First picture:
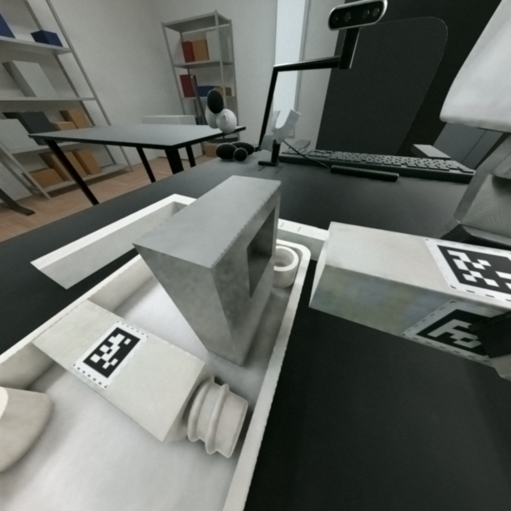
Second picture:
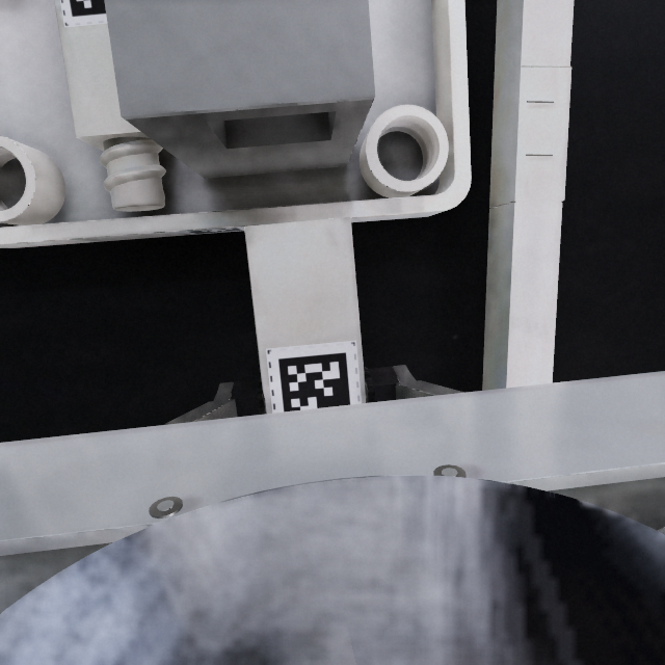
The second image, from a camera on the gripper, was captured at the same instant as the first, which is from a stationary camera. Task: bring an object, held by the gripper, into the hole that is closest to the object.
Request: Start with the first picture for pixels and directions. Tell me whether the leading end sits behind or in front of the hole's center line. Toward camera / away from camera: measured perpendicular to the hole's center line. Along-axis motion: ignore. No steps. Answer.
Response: behind
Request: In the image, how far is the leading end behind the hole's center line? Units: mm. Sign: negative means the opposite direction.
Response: 4
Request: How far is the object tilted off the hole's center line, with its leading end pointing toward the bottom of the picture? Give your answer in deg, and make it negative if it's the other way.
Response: 1
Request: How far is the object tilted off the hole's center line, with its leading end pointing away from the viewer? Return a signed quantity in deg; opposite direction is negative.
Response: 1
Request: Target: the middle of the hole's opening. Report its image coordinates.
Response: [262, 252]
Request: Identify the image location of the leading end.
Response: [319, 264]
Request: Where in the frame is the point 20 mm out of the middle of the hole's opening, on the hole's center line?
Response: [303, 263]
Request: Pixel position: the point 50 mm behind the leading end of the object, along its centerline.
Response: [455, 297]
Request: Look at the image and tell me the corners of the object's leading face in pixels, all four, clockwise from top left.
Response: [331, 221], [325, 263], [308, 307], [316, 264]
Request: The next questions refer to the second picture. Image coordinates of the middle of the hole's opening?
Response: [275, 132]
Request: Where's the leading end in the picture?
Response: [298, 225]
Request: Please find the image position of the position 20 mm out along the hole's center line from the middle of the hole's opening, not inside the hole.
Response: [282, 201]
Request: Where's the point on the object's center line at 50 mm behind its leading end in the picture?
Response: [314, 383]
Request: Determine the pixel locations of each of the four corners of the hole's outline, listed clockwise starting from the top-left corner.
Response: [206, 122], [336, 111], [330, 140], [226, 148]
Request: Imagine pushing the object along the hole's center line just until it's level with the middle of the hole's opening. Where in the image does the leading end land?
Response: [289, 132]
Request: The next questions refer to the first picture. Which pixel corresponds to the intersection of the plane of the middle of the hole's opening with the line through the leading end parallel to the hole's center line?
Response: [265, 250]
